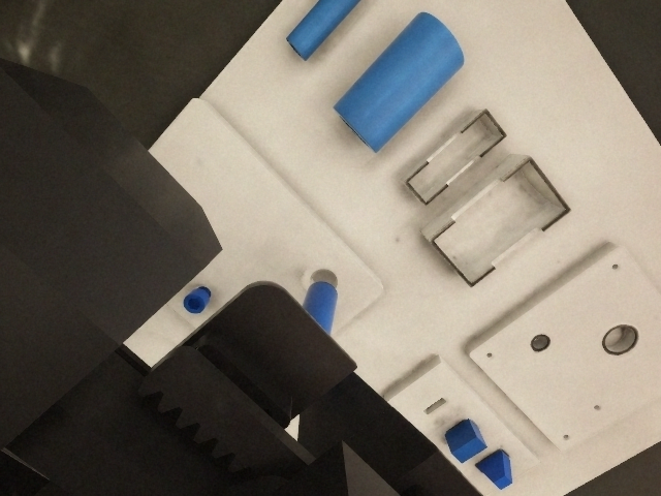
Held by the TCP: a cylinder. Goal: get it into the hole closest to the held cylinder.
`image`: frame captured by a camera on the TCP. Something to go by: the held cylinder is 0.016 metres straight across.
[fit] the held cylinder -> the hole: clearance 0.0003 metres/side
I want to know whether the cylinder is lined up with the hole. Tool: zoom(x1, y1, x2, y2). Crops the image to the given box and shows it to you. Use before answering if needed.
zoom(280, 220, 400, 340)
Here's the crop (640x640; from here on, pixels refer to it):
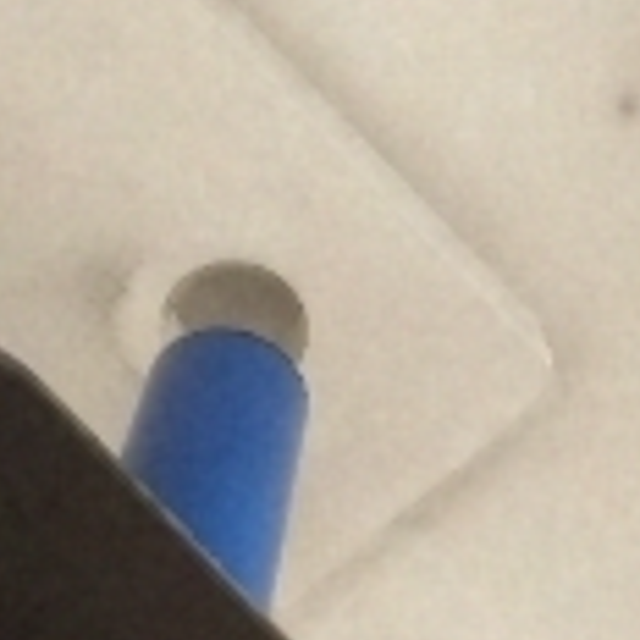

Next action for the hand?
Swing the cylinder's rear end 4.6° right and 6.7° to the near side, pivoting on its leading end. Move the cylinder 6.3 mm to the far side. Then slide it straight in.

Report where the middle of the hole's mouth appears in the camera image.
(232, 331)

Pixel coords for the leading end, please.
(226, 398)

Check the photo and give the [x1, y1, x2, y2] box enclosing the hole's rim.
[157, 262, 307, 399]

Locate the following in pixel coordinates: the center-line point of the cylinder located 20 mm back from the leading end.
(194, 519)

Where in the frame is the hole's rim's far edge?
(224, 400)

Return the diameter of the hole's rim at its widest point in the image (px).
150 px

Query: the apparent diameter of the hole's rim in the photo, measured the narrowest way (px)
136 px

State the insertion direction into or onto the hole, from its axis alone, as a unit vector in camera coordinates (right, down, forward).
[0.03, -0.30, 0.95]

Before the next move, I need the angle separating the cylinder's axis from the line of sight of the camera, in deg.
32.3°

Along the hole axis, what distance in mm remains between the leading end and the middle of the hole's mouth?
30.7 mm

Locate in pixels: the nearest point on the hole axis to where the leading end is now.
(217, 457)

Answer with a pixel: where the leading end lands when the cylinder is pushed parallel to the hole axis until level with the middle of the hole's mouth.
(240, 280)
